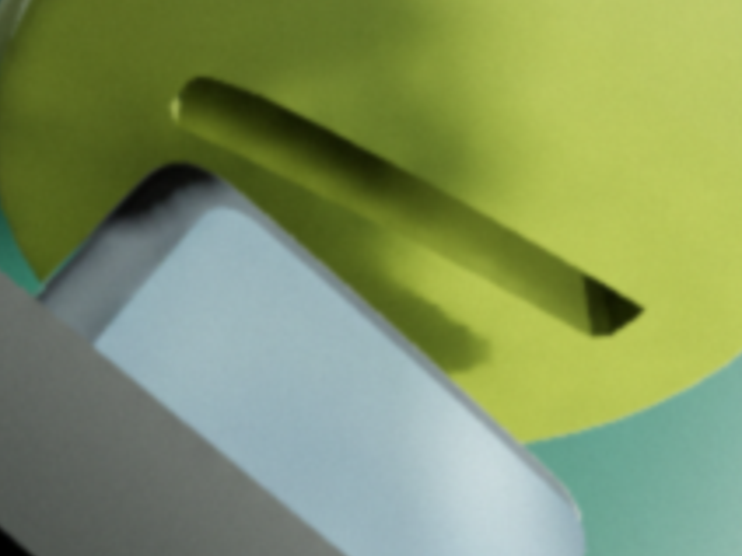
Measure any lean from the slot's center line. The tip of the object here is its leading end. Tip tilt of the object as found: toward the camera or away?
As found, the tip is tilted 10.0° away from the camera.

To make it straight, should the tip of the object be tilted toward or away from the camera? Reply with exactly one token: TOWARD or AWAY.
TOWARD

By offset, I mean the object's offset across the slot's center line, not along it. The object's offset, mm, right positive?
-6.0 mm

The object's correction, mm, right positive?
6.0 mm

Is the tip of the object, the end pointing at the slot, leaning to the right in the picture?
Yes

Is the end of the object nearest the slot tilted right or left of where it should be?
right

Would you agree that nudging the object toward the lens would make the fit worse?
No

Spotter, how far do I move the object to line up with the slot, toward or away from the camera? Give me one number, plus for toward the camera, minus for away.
+5.2 mm

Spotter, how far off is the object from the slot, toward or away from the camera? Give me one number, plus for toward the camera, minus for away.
-5.2 mm
